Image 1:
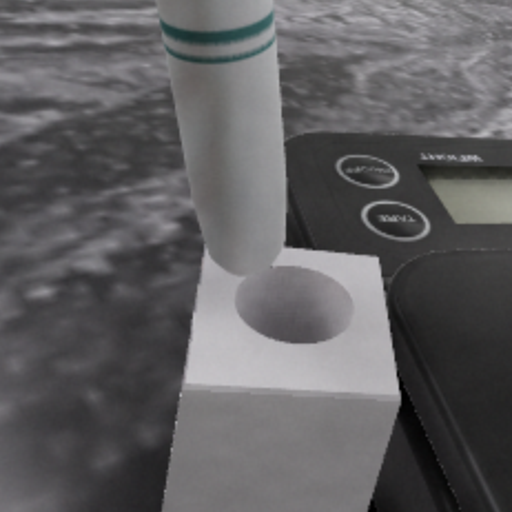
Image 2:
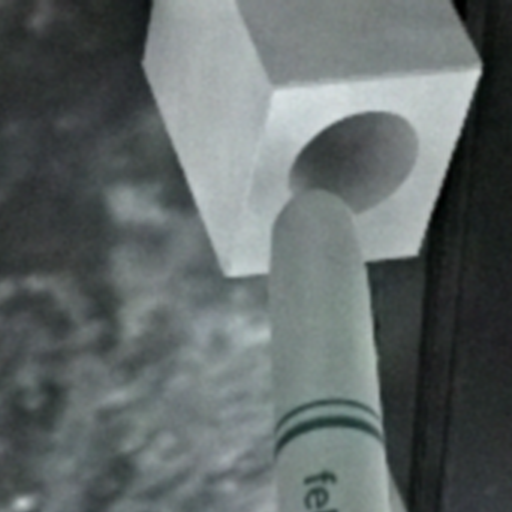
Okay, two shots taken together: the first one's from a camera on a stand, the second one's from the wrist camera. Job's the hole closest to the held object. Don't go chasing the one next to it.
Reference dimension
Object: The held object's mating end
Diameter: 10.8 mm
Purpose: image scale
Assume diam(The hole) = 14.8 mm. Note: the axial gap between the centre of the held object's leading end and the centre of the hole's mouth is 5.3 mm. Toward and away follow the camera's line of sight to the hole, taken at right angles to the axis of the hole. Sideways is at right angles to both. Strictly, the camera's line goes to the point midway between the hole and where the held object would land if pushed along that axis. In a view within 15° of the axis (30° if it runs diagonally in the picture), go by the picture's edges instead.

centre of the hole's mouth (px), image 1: (295, 302)
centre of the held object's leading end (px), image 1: (249, 262)
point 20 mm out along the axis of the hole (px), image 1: (326, 164)
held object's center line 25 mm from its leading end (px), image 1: (226, 79)
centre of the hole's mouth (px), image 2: (353, 166)
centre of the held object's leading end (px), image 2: (312, 206)
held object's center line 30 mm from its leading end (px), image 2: (328, 434)
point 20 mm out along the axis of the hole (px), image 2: (412, 300)
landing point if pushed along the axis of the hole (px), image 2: (297, 171)
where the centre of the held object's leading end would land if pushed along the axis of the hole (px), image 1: (242, 297)
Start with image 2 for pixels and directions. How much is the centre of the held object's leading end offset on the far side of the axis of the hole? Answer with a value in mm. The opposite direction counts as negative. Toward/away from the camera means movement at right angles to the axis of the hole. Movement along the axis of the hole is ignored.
-3
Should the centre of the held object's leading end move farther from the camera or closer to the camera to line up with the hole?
farther
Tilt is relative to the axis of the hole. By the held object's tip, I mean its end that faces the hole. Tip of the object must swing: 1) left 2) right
1
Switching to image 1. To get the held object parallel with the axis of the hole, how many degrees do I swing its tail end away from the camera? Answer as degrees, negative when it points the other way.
6
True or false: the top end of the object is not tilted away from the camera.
True
